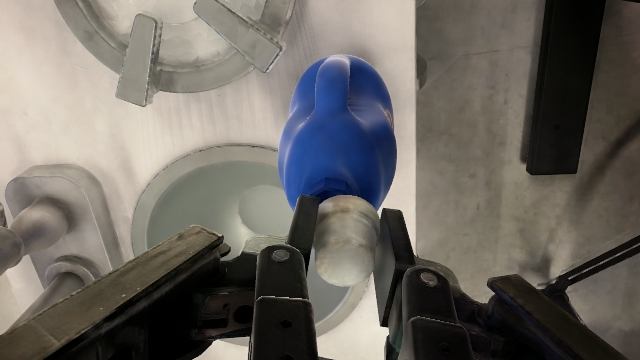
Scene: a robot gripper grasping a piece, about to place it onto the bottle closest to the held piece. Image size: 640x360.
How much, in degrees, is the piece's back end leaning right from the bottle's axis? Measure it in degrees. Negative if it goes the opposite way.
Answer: +1
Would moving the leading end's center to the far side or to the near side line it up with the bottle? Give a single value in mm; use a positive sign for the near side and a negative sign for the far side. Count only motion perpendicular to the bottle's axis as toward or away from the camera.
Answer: +2.7
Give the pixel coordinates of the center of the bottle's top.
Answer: (329, 210)
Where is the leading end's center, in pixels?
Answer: (345, 223)
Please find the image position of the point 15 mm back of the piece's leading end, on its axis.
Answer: (344, 248)
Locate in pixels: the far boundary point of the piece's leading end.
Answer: (342, 251)
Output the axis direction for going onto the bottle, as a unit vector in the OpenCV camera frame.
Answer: [0.09, -0.44, 0.89]
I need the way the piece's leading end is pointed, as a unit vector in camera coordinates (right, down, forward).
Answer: [0.07, -0.47, 0.88]
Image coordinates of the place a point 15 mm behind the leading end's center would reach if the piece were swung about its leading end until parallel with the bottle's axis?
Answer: (343, 247)
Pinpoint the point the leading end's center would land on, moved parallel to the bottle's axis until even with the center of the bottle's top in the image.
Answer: (346, 218)
